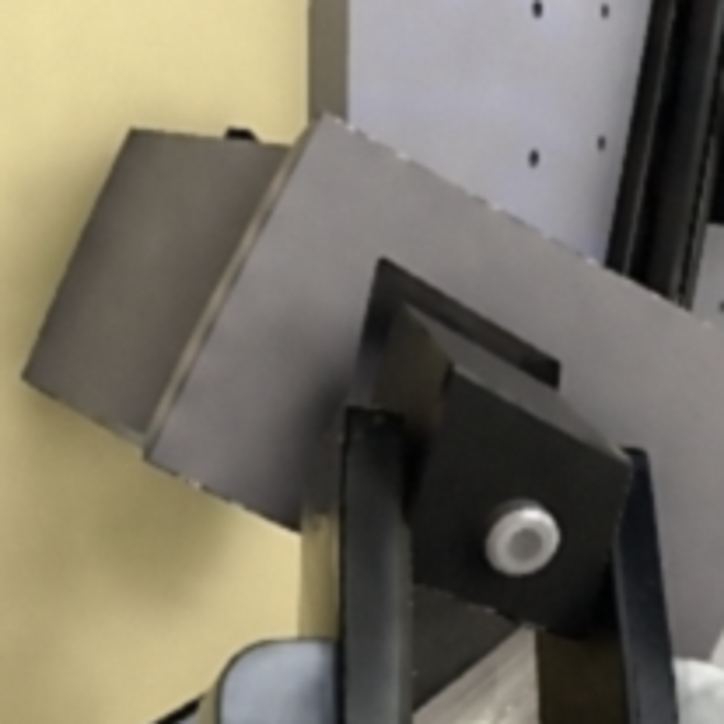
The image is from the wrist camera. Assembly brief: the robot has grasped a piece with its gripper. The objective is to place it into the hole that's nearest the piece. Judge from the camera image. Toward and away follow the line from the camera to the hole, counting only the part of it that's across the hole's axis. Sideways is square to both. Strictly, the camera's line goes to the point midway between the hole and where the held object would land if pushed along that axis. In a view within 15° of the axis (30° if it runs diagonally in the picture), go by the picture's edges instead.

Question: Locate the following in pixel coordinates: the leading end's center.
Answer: [460, 433]
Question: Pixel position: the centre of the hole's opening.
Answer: [456, 416]
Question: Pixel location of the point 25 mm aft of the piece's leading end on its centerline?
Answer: [524, 518]
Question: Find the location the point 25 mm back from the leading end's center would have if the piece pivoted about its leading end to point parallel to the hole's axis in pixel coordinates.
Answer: [529, 456]
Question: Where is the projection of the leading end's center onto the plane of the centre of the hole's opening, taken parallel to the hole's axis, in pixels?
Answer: [446, 428]
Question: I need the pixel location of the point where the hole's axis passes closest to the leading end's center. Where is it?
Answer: [471, 420]
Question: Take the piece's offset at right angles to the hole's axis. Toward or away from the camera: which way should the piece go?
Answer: Away from the camera
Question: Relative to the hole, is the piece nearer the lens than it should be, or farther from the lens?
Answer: Nearer
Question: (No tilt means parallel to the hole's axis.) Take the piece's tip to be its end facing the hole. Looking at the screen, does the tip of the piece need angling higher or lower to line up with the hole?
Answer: Lower
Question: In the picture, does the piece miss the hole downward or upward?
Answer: It misses downward in the picture.
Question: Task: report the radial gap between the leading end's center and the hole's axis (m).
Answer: 0.002 m
